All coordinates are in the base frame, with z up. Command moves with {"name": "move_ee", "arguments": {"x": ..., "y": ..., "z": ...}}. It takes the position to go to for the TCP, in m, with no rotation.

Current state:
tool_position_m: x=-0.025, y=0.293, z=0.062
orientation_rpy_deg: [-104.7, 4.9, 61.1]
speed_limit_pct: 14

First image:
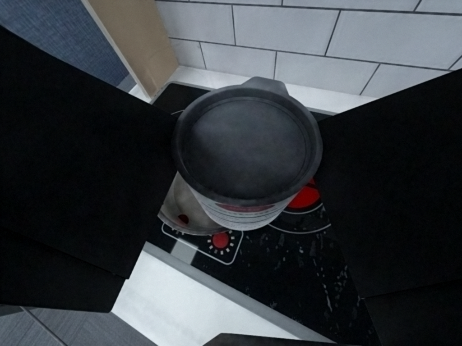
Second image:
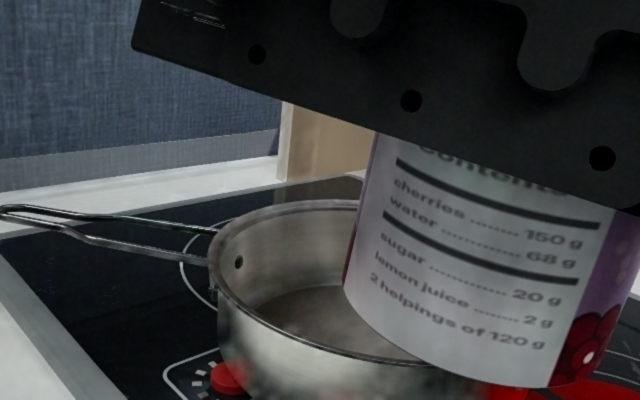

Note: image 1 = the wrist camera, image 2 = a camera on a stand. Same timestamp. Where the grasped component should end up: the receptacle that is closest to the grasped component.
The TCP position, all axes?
x=-0.025, y=0.293, z=0.062

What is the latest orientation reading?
[-104.7, 4.9, 61.1]

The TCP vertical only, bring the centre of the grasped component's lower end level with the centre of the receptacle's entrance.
{"name": "move_ee", "arguments": {"x": -0.025, "y": 0.293, "z": 0.059}}
